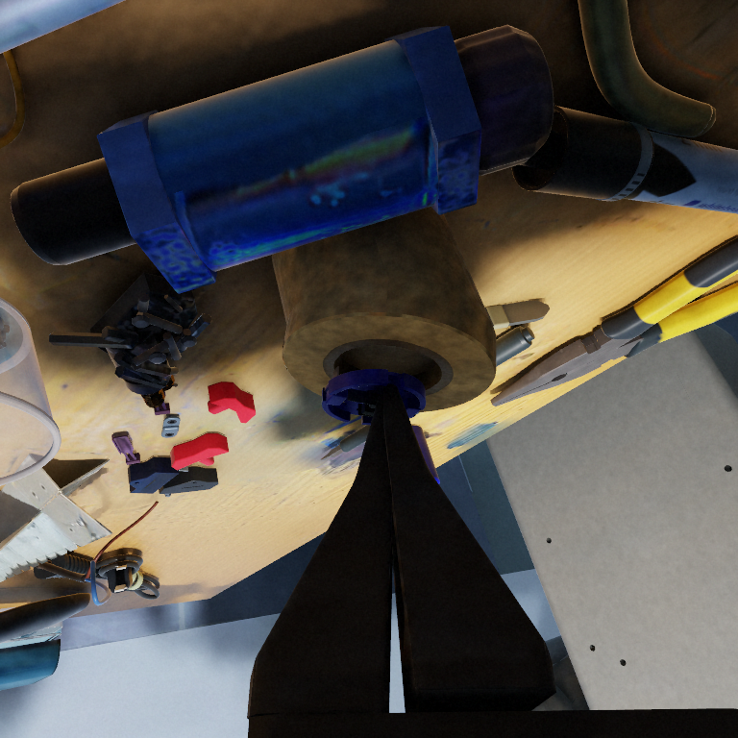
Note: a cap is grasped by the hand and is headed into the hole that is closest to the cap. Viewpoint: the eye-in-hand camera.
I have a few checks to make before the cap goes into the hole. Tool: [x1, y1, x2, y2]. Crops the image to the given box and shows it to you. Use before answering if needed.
[220, 200, 490, 470]
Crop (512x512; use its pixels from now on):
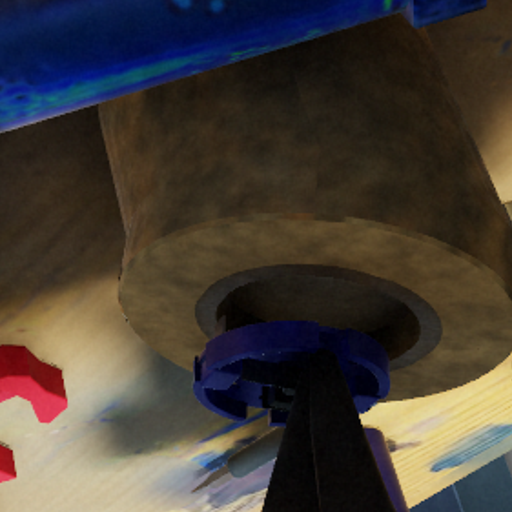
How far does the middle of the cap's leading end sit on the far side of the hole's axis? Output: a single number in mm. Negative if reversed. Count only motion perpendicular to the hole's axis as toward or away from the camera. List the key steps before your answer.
Leading end at (290, 333), hole at (317, 326)
Gap along the axis ≈ 2.9 mm
Pushed straight in, it lands at (292, 315)
Its miss has a component of 8.3 px toward the camera
Scale that way ≈ 3.13 px/mm
Offset = 8.3 / 3.13 = 2.7 mm
Final answer: -2.7
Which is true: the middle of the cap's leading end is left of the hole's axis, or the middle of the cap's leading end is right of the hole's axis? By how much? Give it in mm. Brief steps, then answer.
Leading end at (290, 333), hole at (317, 326)
Gap along the axis ≈ 2.9 mm
Pushed straight in, it lands at (292, 315)
Its miss has a component of 25.9 px left
Scale that way ≈ 6.95 px/mm
Offset = 25.9 / 6.95 = 3.7 mm
Final answer: left, 3.7 mm
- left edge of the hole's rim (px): (215, 316)
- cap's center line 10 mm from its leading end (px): (291, 398)
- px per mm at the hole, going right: 6.9
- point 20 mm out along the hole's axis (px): (305, 456)
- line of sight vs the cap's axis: 63°
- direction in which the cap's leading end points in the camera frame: [-0.01, -0.89, 0.46]
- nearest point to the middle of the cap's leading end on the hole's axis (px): (315, 344)
